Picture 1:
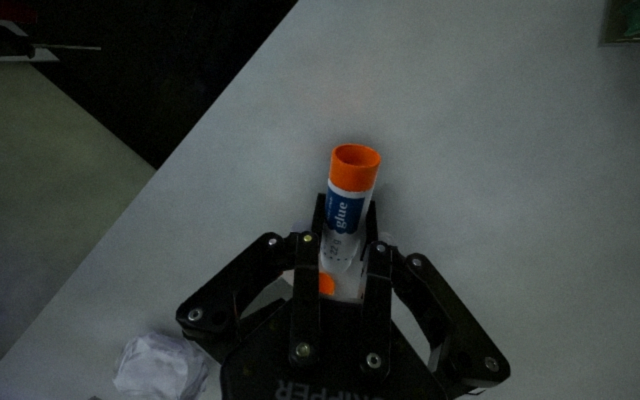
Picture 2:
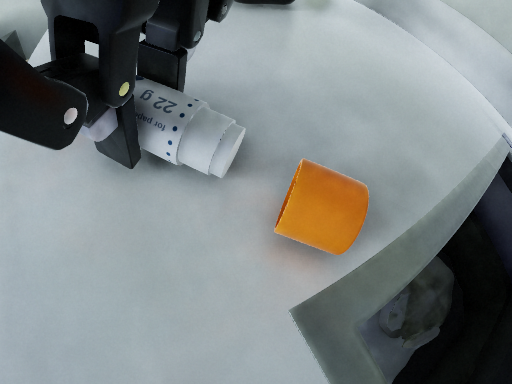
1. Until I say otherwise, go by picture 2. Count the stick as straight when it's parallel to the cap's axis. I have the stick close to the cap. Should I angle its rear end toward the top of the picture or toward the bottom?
Bottom

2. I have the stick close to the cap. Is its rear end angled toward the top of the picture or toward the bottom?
Top

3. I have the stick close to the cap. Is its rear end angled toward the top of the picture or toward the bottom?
Top

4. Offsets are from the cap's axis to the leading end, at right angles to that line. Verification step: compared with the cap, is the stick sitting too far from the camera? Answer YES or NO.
YES

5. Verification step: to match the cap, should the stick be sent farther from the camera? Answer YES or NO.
NO

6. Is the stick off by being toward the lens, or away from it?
Away from the lens, 8 mm.

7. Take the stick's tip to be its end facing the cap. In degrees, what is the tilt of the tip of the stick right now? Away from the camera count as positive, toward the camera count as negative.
+7°

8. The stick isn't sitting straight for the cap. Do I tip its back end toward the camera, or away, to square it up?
Away

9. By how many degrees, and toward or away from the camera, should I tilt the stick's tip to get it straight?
7 degrees, toward the camera.

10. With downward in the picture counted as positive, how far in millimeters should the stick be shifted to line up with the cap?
+7 mm

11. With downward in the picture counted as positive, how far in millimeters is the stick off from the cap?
-7 mm

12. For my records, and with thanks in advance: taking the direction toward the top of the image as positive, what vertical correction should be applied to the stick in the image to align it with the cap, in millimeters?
-7 mm
